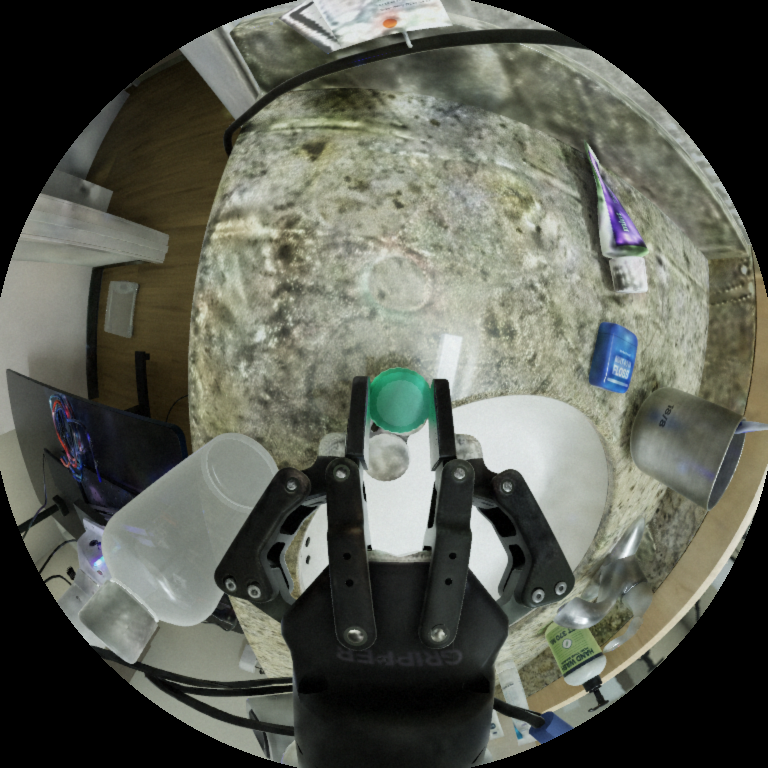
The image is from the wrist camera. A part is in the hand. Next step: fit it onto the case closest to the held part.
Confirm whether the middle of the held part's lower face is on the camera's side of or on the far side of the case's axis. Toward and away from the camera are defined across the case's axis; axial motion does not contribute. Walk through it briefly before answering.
Leading end at (398, 399), case at (405, 414)
Gap along the axis ≈ 22.8 mm
Pushed straight on, it lands at (396, 389)
Its miss has a component of 27.1 px towards the camera
Scale that way ≈ 1.65 px/mm
Offset = 27.1 / 1.65 = 16.4 mm
Answer: camera's side
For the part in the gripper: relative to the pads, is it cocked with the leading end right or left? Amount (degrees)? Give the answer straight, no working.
left, 1°
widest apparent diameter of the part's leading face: 65 px
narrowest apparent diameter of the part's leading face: 63 px
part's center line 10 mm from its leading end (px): (400, 403)
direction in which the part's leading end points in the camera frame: [0.00, -0.14, 0.99]
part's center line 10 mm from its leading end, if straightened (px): (400, 404)
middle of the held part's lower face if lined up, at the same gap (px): (409, 428)
